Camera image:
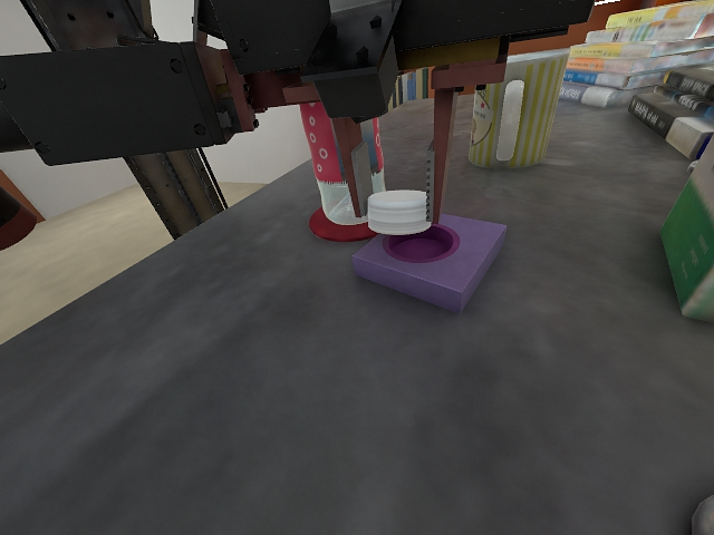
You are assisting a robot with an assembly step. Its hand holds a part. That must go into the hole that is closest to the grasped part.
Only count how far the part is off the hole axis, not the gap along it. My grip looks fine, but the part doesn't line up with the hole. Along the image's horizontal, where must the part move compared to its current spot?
To the right of it.
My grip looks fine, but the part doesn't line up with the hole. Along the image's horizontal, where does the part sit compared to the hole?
To the left of it.
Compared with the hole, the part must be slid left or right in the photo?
Right
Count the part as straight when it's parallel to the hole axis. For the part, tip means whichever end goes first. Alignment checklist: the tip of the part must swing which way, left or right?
right
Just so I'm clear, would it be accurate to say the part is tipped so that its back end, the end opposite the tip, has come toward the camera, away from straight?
No
